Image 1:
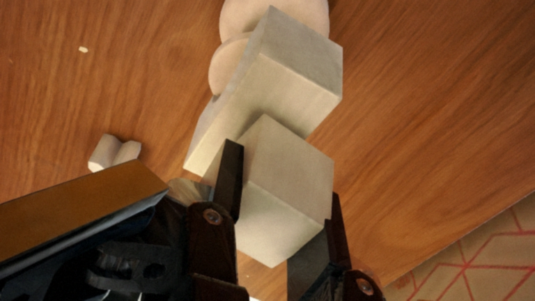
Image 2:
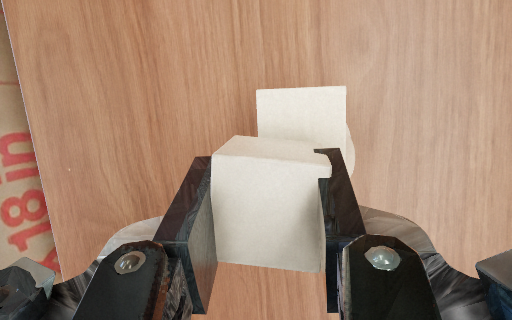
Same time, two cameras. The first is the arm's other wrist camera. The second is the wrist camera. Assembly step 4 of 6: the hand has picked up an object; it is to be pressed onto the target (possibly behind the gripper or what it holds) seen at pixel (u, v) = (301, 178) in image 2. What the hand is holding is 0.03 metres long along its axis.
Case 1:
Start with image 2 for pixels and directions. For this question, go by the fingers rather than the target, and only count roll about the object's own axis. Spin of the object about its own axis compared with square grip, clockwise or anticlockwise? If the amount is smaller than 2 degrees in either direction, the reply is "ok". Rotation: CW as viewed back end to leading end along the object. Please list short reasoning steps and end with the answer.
Across its leading end, its midline runs from (231, 176) to (318, 184)
Square in the fingers, that would run from (231, 182) to (318, 178)
So it's rolled about 8° clockwise
Answer: clockwise
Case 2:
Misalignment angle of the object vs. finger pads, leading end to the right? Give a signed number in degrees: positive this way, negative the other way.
0
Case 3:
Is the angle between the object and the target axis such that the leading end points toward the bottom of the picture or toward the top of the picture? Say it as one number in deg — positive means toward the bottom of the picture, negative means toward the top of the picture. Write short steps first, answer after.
Leading end at (274, 180)
20 mm back along its center line: (271, 201)
If it were straight, that would be at (268, 199)
The difference has a component of 1.5 px toward the bottom of the picture
At about 3.52 px/mm, that's 1.5 / 3.52 = 0.4 mm
Its back end leans asin(0.4 / 20) = 1° that way, so its leading end points toward the top of the picture
Answer: -1
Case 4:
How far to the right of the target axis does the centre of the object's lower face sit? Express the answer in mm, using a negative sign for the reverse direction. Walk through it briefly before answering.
Leading end at (274, 180), target at (301, 178)
Gap along the axis ≈ 4.6 mm
Pushed straight on, it lands at (275, 177)
Its miss has a component of 26.2 px to the left
Scale that way ≈ 2.92 px/mm
Offset = 26.2 / 2.92 = 9.0 mm
Answer: -9.0
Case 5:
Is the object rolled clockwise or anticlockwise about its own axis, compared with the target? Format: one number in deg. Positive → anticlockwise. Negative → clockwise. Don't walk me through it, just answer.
-7
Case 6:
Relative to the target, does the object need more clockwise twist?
No.
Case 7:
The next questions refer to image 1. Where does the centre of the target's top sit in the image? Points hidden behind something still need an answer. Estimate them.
(253, 137)
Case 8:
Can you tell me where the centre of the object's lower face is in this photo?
(274, 159)
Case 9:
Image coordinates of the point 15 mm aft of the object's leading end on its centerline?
(267, 192)
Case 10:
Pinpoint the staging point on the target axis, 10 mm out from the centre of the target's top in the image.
(249, 158)
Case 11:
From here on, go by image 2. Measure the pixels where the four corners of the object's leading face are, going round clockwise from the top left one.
(234, 134), (323, 142), (313, 224), (229, 215)
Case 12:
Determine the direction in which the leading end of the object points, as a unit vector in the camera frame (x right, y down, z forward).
[0.11, -0.22, 0.97]
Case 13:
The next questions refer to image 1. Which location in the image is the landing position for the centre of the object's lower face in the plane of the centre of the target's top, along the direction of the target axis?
(276, 149)
